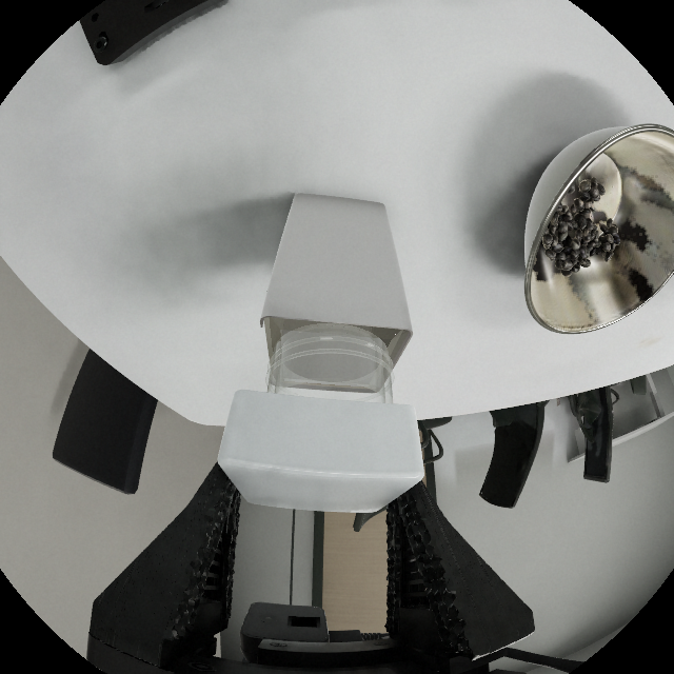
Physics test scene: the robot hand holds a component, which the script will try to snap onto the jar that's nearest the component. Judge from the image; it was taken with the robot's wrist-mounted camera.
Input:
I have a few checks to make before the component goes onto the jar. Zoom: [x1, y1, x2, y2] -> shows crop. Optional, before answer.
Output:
[150, 330, 450, 630]
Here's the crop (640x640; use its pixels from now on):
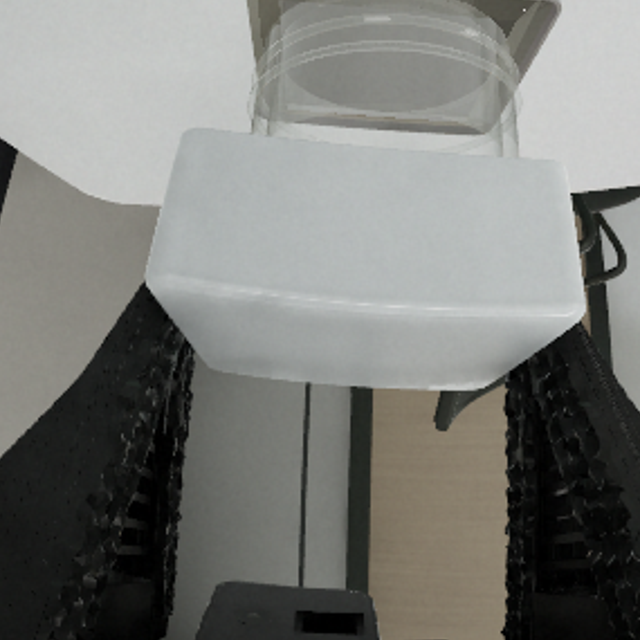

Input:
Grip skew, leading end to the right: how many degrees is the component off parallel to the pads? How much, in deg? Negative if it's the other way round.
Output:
+1

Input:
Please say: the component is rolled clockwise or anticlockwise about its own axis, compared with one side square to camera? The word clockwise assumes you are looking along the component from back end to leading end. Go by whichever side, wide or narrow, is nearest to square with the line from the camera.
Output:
Clockwise

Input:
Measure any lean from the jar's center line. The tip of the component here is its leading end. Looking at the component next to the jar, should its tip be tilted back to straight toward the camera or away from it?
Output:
Its tip should be tilted back toward the camera.

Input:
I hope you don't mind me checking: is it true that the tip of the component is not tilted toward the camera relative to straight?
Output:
Yes
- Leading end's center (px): (362, 231)
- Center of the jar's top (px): (383, 164)
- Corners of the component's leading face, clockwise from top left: (175, 122), (574, 159), (481, 289), (222, 268)
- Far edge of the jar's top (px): (380, 205)
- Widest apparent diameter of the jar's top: 269 px
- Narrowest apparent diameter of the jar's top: 101 px
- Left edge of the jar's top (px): (249, 156)
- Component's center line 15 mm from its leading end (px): (358, 307)
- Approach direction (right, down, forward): [0.02, -0.81, 0.59]
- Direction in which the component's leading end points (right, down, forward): [0.02, -0.71, 0.71]
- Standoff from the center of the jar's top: 13.5 mm
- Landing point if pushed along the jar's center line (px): (365, 163)
